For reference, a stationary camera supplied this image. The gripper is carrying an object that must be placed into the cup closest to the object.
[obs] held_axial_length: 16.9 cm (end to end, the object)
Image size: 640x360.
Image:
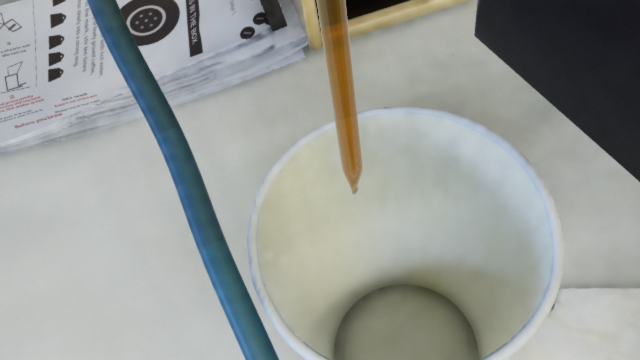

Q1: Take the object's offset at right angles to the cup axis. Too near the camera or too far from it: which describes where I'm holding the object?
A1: Too far from it.
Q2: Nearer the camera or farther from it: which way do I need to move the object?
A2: Nearer the camera.
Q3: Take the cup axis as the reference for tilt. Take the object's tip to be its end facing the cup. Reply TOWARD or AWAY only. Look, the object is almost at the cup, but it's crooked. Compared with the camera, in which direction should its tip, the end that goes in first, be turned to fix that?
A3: AWAY
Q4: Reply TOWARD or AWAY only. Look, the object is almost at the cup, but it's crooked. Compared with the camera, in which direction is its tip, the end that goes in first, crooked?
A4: TOWARD
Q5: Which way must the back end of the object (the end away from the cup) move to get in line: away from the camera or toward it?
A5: Toward it
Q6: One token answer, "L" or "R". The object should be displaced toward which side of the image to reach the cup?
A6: R
